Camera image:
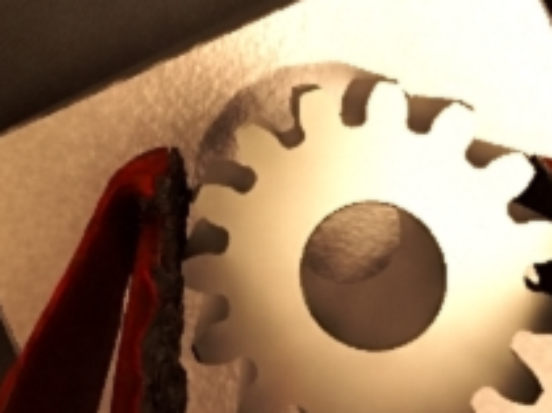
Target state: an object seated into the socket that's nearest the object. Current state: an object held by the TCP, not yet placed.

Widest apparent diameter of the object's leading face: 306 px
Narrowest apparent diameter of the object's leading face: 295 px

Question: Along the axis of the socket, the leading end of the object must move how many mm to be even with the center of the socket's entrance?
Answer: Unclear when looking along the axis: about 17 to 31 mm. A side view would help.
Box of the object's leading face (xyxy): [196, 78, 495, 381]
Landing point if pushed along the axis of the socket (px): (324, 193)

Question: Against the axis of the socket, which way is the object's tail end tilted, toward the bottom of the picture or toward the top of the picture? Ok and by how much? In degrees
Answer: Up, 4 degrees

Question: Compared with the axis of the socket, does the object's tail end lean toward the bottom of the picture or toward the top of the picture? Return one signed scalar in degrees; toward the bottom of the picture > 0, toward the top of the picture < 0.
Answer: -4

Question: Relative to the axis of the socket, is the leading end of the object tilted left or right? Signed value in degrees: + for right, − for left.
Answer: 3
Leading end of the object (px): (345, 227)
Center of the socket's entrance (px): (323, 193)
